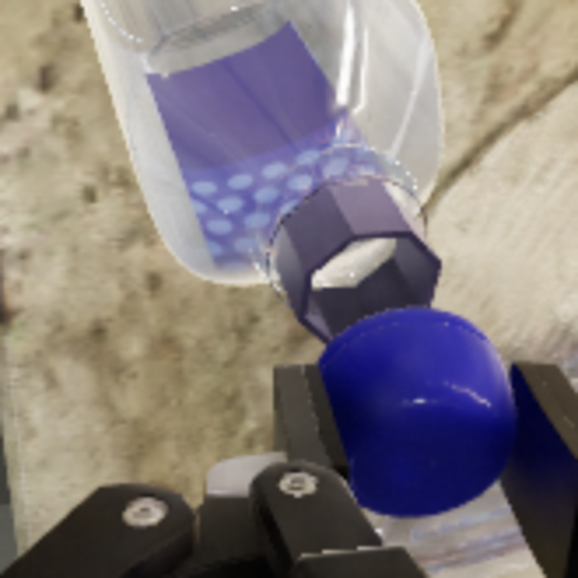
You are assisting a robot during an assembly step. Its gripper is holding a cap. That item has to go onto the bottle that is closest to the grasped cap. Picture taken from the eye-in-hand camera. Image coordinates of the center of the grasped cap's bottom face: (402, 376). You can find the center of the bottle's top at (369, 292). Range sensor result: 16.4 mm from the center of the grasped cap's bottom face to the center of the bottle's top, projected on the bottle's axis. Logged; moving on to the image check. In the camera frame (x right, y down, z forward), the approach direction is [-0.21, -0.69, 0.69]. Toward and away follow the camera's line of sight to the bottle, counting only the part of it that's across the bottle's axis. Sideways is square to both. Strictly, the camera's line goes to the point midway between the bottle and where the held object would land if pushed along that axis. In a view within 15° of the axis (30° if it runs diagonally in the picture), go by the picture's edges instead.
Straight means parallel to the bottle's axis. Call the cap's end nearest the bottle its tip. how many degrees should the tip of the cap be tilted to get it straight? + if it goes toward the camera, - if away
+5°

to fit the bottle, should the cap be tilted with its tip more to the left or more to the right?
left

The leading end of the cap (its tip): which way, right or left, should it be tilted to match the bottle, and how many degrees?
Left, 10°

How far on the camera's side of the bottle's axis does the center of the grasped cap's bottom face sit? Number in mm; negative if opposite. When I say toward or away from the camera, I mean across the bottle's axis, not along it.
-5.1
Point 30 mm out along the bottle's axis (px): (431, 409)
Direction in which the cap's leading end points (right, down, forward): [-0.01, -0.71, 0.71]
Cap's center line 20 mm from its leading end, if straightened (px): (446, 461)
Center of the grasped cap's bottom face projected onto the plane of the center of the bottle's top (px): (371, 316)
